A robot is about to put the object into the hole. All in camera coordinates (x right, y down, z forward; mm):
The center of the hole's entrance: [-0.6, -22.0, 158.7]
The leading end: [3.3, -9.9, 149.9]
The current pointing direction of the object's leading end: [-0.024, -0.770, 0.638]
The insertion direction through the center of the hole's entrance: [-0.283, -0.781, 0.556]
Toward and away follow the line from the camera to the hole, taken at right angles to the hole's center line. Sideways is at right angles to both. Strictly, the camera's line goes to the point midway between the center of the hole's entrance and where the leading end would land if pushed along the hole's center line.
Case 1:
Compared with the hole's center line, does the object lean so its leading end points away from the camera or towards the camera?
away
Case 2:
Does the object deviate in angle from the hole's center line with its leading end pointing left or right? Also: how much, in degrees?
13° right
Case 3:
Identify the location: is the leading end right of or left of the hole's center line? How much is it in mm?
1 mm left
